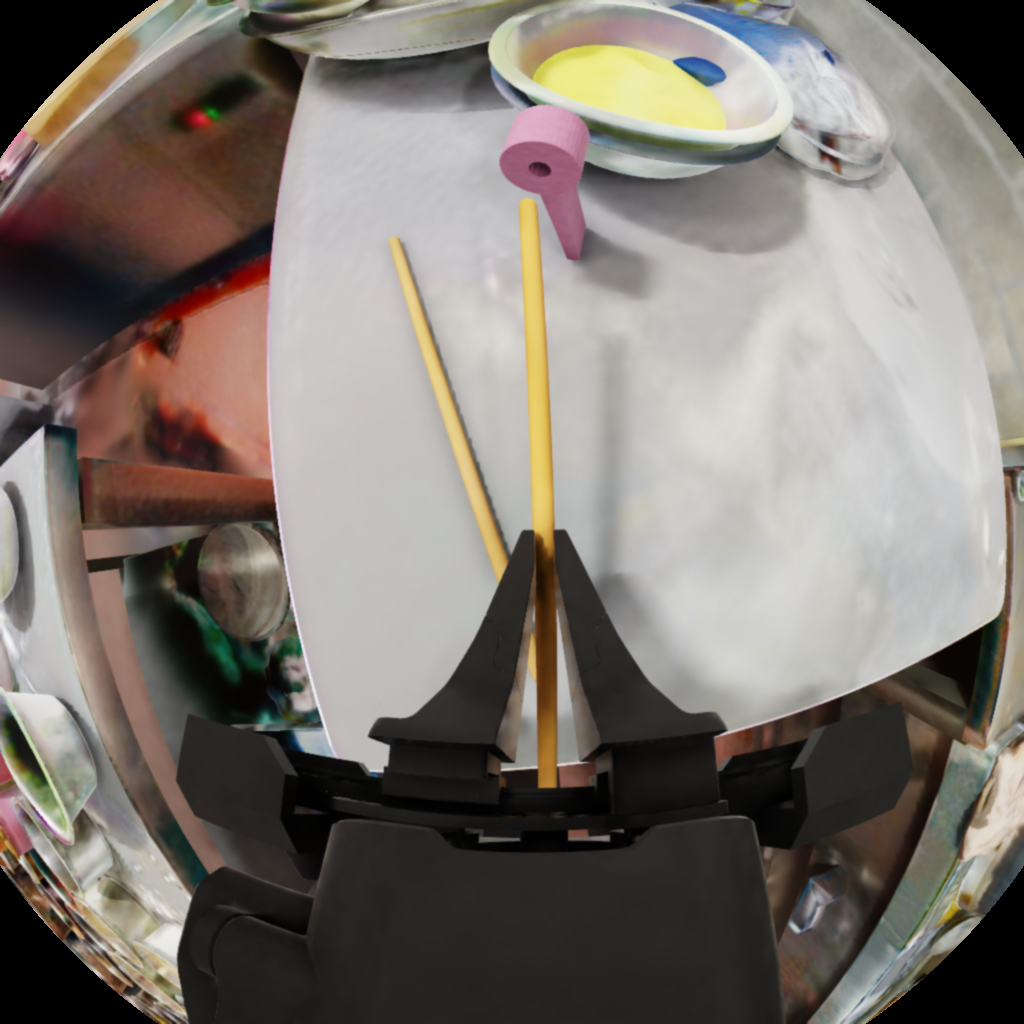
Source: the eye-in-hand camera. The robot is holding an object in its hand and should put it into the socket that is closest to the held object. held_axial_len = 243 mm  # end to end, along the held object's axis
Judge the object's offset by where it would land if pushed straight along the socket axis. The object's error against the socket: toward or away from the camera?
Toward

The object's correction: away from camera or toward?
Away from the camera.

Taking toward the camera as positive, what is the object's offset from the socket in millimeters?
6 mm

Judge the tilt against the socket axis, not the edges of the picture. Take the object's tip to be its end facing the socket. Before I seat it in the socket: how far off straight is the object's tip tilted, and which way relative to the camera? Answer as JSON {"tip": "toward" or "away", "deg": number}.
{"tip": "toward", "deg": 6}

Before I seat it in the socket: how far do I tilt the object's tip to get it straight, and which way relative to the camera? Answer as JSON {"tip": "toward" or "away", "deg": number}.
{"tip": "away", "deg": 6}

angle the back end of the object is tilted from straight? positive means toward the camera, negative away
-6°

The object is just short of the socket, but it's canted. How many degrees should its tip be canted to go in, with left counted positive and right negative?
-16°

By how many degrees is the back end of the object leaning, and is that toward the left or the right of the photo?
16°, toward the right.

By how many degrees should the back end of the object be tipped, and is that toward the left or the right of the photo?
16°, toward the left.
